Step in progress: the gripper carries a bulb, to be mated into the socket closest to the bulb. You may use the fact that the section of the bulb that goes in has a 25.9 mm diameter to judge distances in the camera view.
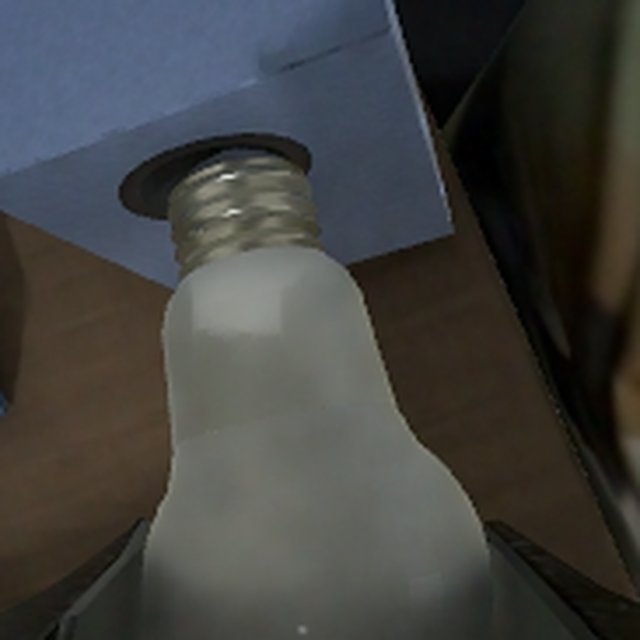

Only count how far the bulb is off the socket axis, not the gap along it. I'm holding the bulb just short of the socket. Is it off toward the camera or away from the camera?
It's off toward the camera.
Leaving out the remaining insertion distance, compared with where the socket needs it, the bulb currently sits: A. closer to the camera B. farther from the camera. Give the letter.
A
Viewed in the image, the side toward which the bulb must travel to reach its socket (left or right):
Left
